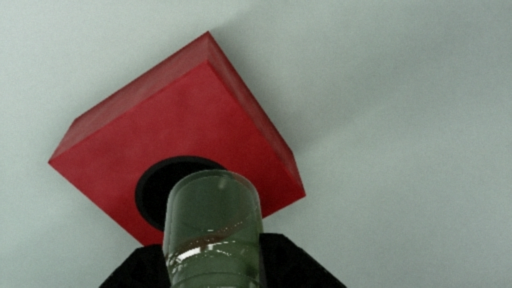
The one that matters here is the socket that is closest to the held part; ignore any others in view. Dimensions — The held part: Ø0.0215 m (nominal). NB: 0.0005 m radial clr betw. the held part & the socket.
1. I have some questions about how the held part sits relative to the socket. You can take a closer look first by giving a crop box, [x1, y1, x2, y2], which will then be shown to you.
[100, 68, 320, 288]
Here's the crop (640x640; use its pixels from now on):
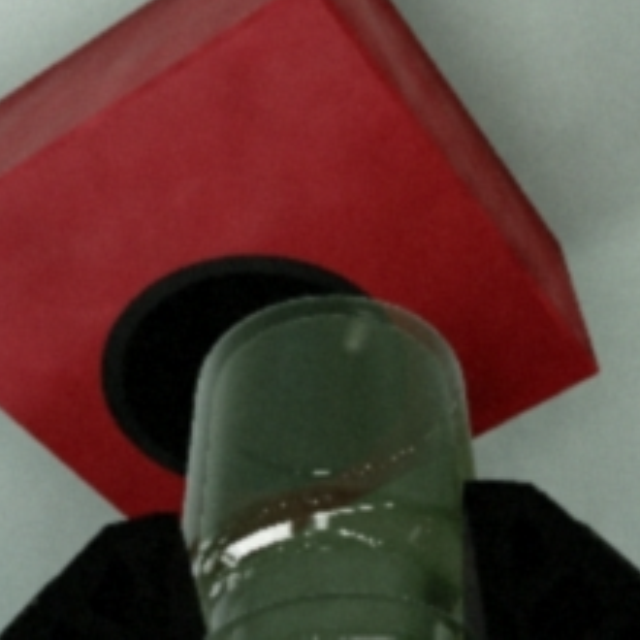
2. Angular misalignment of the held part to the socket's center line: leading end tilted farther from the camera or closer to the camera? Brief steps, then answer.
Leading end at (331, 388)
20 mm back along its center line: (335, 603)
If it were straight, that would be at (332, 582)
The difference has a component of 23.2 px farther from the camera
At about 10.09 px/mm, that's 23.2 / 10.09 = 2.3 mm
Its back end leans asin(2.3 / 20) = 7° that way, so its leading end points closer to the camera
Final answer: Closer
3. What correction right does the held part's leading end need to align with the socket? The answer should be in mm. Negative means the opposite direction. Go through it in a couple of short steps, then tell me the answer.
Leading end at (331, 388), socket at (257, 381)
Gap along the axis ≈ 4.0 mm
Pushed straight in, it lands at (331, 358)
Its miss has a component of 73.6 px right
Scale that way ≈ 11.86 px/mm
Offset = 73.6 / 11.86 = 6.2 mm
Final answer: -6.2
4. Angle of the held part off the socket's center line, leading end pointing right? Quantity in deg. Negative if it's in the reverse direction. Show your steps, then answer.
Leading end at (331, 388)
20 mm back along its center line: (335, 603)
If it were straight, that would be at (332, 582)
The difference has a component of 4.3 px right
At about 14.82 px/mm, that's 4.3 / 14.82 = 0.3 mm
Its back end leans asin(0.3 / 20) = 1° that way, so its leading end points left
Final answer: -1
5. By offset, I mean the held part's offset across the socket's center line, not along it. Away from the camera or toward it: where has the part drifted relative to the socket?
Toward it
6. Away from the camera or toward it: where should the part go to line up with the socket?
Away from it
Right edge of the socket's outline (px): (388, 383)
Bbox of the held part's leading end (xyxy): [198, 291, 462, 473]
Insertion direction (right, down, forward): [-0.09, -0.53, 0.85]
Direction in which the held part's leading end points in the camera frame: [-0.10, -0.62, 0.78]
